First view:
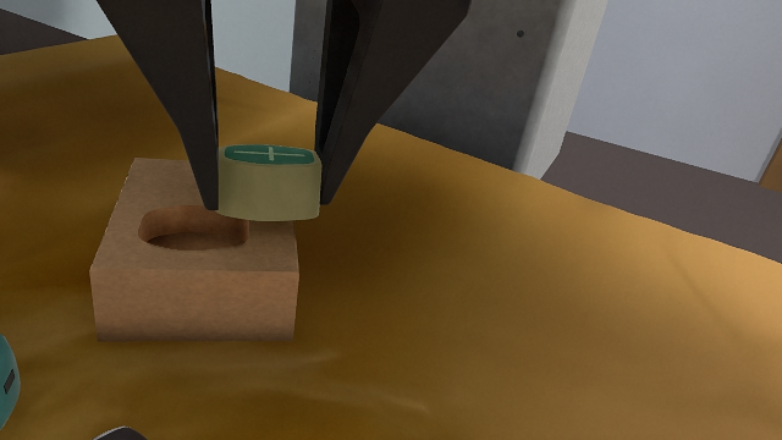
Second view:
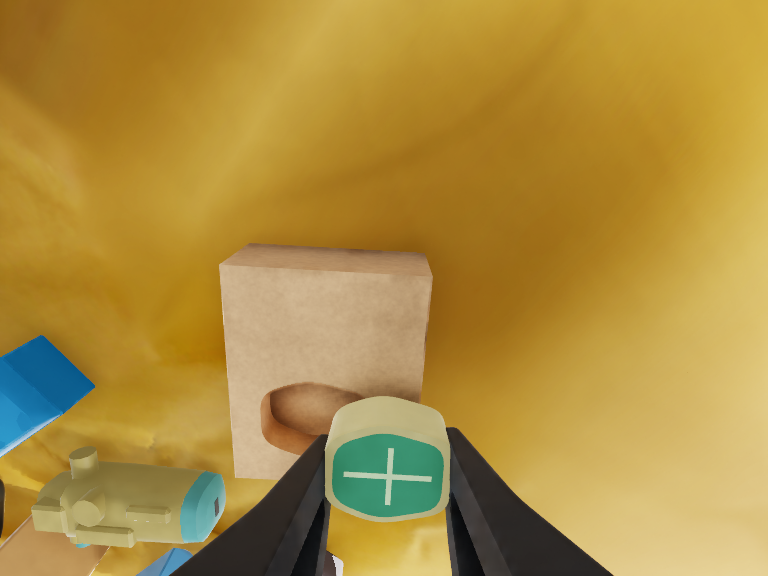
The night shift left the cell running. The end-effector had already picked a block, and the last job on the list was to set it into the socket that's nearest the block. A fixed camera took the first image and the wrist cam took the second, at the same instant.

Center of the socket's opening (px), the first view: [195, 226]
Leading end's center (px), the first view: [267, 206]
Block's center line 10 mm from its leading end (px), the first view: [268, 174]
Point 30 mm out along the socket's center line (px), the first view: [194, 132]
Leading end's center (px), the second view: [387, 440]
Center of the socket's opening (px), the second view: [315, 421]
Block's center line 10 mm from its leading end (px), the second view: [387, 461]
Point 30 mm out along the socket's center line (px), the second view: [292, 508]
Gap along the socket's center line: 7.5 mm
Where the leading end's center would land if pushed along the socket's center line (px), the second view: [387, 422]
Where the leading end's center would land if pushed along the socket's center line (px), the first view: [266, 227]

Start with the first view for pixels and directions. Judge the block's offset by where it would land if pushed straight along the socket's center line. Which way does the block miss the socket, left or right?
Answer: right

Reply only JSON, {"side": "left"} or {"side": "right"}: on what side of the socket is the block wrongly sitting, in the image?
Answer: {"side": "right"}

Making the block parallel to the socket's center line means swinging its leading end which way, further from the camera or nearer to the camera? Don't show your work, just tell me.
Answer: Further

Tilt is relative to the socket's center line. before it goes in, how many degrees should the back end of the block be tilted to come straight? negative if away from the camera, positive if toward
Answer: +10.2°

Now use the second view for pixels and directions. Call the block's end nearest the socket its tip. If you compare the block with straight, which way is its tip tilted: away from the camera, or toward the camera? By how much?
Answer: Away from the camera, 10.2 degrees

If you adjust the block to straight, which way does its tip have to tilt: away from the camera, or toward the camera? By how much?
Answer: Toward the camera, 10.2 degrees
